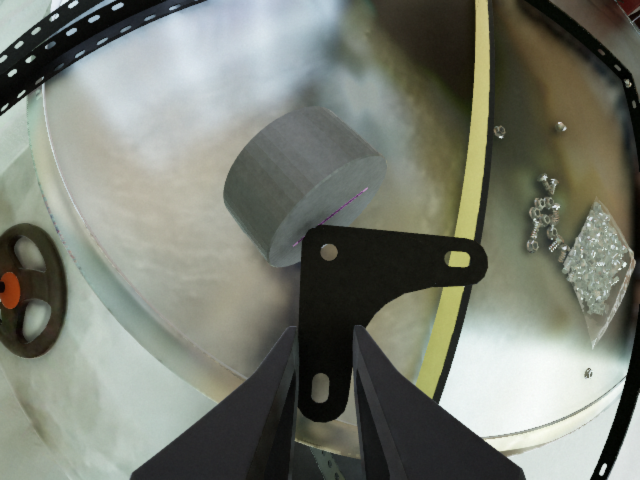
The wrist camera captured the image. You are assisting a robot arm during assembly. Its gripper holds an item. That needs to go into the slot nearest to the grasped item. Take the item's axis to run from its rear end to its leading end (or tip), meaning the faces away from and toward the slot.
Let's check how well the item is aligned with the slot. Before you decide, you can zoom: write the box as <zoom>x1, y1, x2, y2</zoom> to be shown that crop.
<zoom>210, 80, 550, 420</zoom>
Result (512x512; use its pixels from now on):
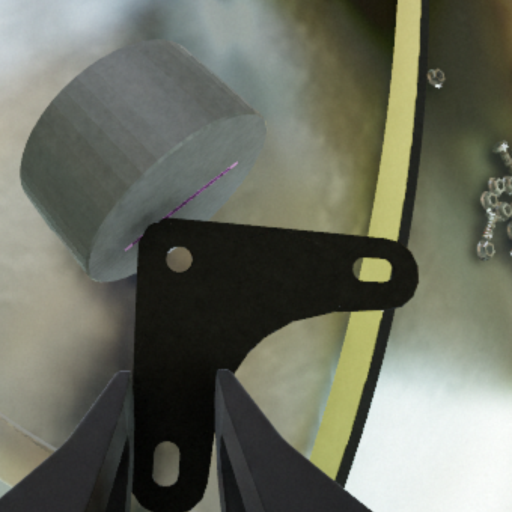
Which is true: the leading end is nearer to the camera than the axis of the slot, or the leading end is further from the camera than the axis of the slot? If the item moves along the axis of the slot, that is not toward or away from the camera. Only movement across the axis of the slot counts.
Nearer
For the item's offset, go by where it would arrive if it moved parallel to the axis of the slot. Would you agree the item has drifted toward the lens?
Yes
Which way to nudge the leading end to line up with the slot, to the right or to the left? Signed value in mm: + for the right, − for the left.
10.5
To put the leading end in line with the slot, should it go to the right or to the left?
Right
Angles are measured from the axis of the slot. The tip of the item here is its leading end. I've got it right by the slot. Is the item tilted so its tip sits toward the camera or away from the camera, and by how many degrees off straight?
Tip toward the camera, 7°
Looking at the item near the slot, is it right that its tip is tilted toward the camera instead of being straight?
Yes
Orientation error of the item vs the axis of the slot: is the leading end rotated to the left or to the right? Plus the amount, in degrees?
0 degrees
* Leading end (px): (148, 225)
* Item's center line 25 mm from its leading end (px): (216, 300)
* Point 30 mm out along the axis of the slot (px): (255, 283)
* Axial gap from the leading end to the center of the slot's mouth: 3.0 mm
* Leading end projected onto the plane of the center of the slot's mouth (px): (141, 217)
